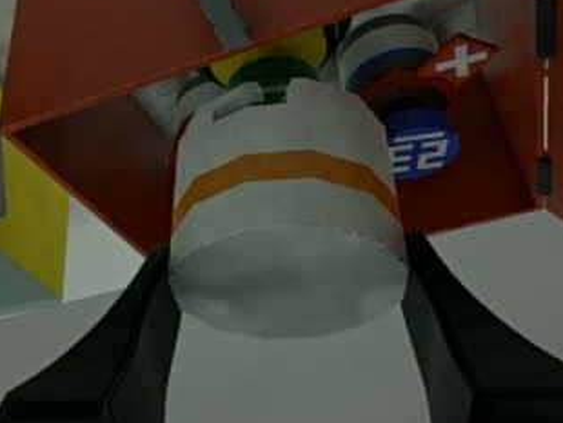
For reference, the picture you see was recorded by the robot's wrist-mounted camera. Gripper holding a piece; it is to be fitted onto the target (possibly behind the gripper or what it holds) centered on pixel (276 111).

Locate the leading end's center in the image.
(281, 151)
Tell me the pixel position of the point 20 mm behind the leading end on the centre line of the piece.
(284, 204)
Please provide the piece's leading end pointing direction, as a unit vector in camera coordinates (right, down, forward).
[0.01, -0.80, 0.61]
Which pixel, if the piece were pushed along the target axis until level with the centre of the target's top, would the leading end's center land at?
(274, 102)
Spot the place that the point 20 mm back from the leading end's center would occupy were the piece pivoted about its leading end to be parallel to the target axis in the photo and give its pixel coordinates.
(289, 206)
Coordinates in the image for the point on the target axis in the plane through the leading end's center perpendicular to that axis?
(283, 161)
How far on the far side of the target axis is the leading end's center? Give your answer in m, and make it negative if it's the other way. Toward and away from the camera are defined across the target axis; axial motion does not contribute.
-0.0051
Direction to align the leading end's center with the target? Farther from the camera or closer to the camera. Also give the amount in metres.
0.0051 m farther
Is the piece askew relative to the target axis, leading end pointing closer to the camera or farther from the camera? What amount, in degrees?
4° farther
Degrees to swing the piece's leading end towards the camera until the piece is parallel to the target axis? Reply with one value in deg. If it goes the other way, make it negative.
4
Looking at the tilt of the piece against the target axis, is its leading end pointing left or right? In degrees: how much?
4° right
